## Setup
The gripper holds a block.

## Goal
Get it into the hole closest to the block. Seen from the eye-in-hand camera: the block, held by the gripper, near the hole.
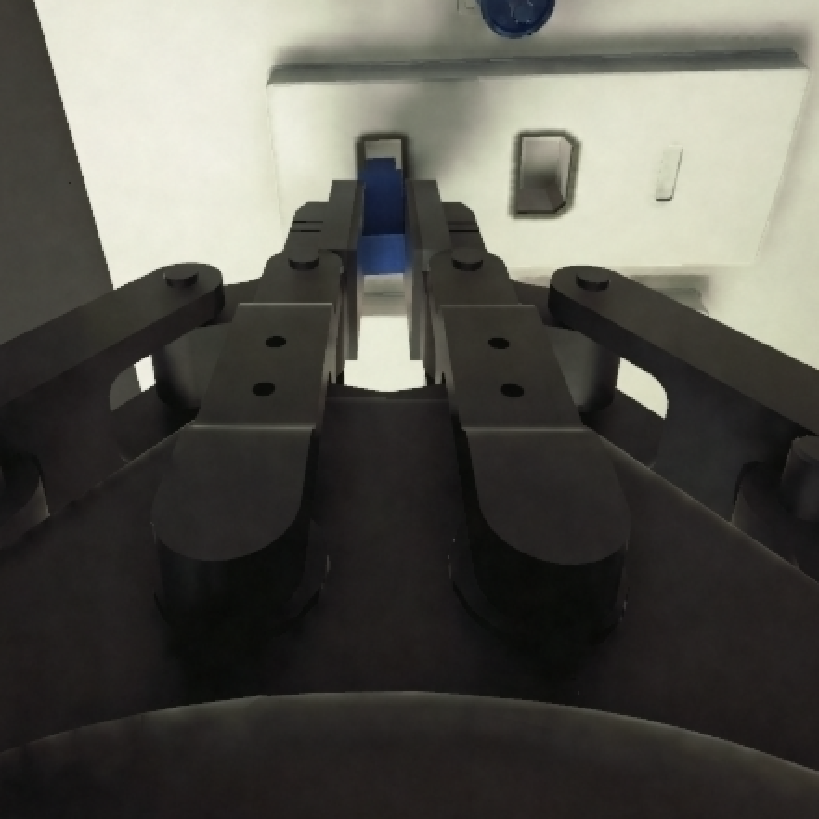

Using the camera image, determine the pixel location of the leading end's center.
(384, 192)
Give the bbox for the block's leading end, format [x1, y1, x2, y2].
[366, 156, 400, 225]
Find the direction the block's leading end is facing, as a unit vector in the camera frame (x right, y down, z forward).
[0.03, -0.53, 0.85]
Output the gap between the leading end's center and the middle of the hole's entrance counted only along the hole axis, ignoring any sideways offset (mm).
3.2
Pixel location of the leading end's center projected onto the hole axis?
(384, 186)
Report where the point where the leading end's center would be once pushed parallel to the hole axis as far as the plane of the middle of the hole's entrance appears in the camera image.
(384, 185)
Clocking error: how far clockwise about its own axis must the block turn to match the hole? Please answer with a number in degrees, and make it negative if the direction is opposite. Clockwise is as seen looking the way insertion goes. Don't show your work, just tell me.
4
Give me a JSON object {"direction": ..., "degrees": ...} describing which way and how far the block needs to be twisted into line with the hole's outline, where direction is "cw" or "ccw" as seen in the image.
{"direction": "cw", "degrees": 4}
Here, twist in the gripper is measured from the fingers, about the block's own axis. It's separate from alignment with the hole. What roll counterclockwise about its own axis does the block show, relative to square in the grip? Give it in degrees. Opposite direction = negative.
5
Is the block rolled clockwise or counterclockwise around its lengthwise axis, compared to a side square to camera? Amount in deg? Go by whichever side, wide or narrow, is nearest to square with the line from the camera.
5° counterclockwise
